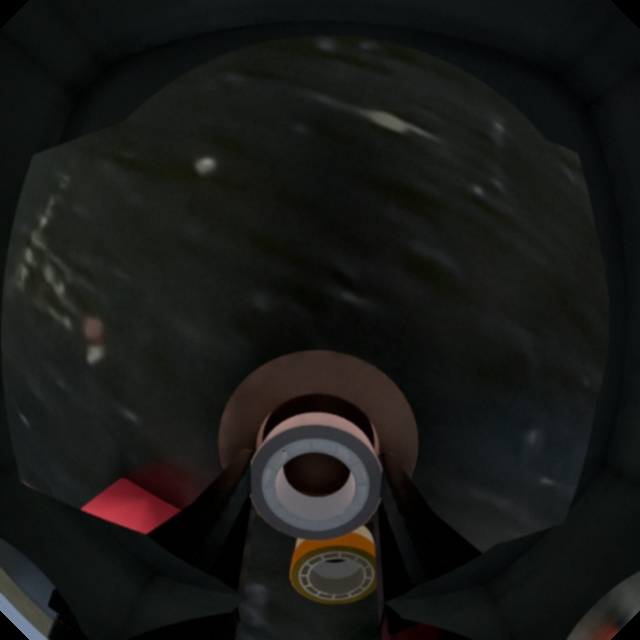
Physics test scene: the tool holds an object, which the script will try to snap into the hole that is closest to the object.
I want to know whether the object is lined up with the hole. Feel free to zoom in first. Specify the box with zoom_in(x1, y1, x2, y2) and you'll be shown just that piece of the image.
zoom_in(220, 300, 490, 570)
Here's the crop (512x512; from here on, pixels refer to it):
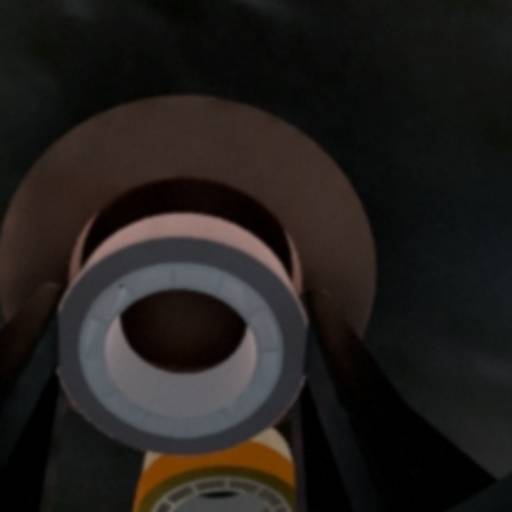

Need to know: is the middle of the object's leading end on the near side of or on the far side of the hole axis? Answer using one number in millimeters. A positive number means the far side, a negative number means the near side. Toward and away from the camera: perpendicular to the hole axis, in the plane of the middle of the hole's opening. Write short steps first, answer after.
Leading end at x=183, y=319, hole at x=184, y=290
Gap along the axis ≈ 0.6 mm
Pushed straight in, it lands at x=183, y=318
Its miss has a component of 28.0 px to the far side
Scale that way ≈ 4.6 px/mm
Offset = 28.0 / 4.6 = 6.1 mm
Answer: +6.1
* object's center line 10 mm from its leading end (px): x=181, y=339
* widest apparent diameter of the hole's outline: 232 px
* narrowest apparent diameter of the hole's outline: 211 px
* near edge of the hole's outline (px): x=194, y=177
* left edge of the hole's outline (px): x=69, y=276
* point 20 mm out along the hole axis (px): x=180, y=330
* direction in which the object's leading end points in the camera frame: [0.02, 0.11, 0.99]
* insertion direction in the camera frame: [0.02, 0.10, 0.99]
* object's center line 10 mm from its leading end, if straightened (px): x=181, y=339
